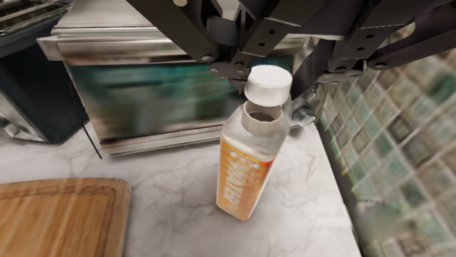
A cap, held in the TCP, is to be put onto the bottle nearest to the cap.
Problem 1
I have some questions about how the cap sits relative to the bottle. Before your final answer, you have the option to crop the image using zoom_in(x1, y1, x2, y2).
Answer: zoom_in(230, 40, 330, 140)
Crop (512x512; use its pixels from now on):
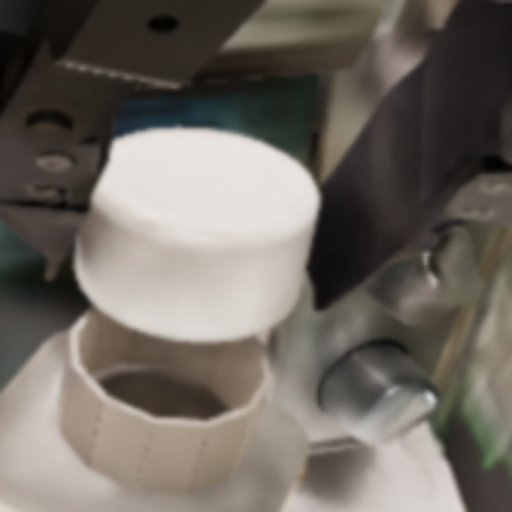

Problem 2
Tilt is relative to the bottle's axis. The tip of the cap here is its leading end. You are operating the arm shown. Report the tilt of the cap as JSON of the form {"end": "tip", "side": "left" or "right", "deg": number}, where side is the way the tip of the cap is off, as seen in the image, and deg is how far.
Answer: {"end": "tip", "side": "right", "deg": 4}

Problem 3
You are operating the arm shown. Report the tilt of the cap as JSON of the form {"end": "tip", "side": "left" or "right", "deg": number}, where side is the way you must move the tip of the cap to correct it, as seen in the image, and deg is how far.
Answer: {"end": "tip", "side": "left", "deg": 4}
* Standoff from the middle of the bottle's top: 4 mm

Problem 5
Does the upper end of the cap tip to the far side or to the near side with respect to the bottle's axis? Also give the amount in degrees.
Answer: 2° to the far side

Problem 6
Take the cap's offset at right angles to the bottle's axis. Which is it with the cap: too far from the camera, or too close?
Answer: Too far from the camera, 18 mm.

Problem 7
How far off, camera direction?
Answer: 18 mm too far from the camera.
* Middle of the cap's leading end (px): [185, 278]
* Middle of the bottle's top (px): [170, 355]
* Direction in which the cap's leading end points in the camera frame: [-0.03, 0.74, 0.68]
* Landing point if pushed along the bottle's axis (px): [180, 297]
